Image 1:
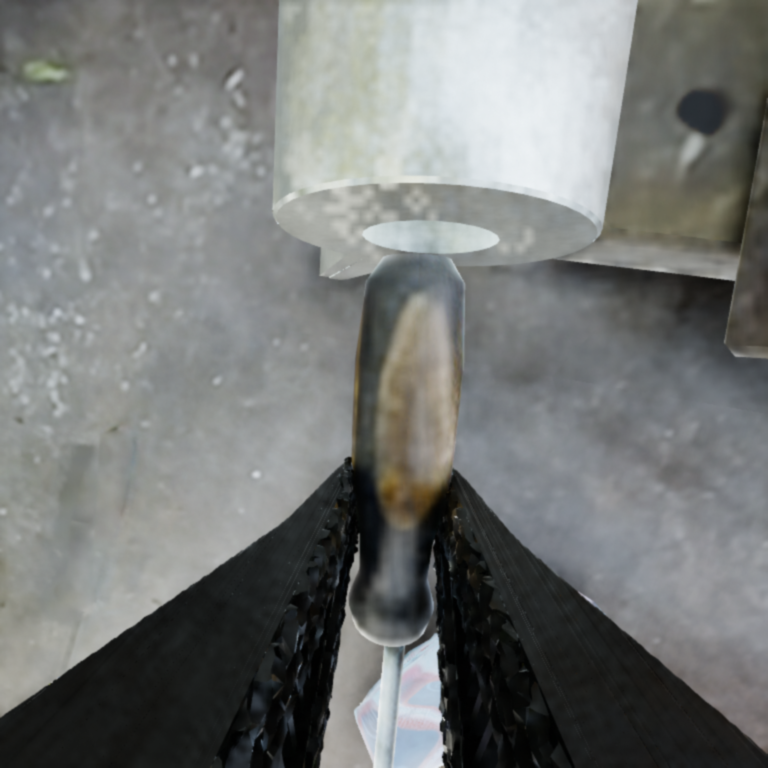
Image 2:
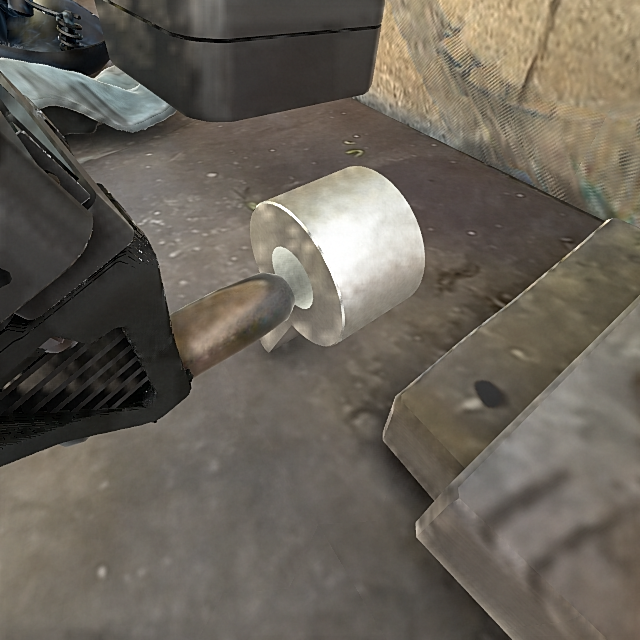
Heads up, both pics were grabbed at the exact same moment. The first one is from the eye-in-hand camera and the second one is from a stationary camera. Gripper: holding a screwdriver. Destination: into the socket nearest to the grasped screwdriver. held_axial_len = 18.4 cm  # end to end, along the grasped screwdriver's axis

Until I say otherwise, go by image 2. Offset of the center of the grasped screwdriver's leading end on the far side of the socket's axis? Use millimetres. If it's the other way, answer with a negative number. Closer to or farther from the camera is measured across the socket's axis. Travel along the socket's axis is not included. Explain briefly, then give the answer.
Image 2: leading end at (286, 290), socket at (291, 279)
Image 1: leading end at (417, 254), socket at (429, 239)
Let g be the gap along the axis, d the offset away from image 2's camera, and s the offset downward in image 2
s ≈ 2.7 mm
In image 2 it looks 4.0 mm out along the axis: 0.92 g + 0.4 d = 4.0
In image 1 it looks -2.2 mm across the axis (right is positive): -0.68 d + 0.73 s = -2.2
Solving: g = 1.7 mm, d = 6.1 mm
Answer: 6.1
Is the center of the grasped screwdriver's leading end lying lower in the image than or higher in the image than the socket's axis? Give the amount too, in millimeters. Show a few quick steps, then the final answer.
Leading end at (286, 290), socket at (291, 279)
Gap along the axis ≈ 1.7 mm
Pushed straight in, it lands at (289, 288)
Its miss has a component of 7.1 px down in the image
Scale that way ≈ 2.63 px/mm
Offset = 7.1 / 2.63 = 2.7 mm
Answer: Lower, 2.7 mm
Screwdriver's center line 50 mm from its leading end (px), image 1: (399, 477)
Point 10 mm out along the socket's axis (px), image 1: (424, 292)
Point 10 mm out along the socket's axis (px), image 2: (269, 290)
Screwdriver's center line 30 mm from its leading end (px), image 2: (217, 327)
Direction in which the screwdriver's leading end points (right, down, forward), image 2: [0.78, -0.47, 0.41]
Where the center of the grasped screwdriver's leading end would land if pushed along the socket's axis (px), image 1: (418, 246)
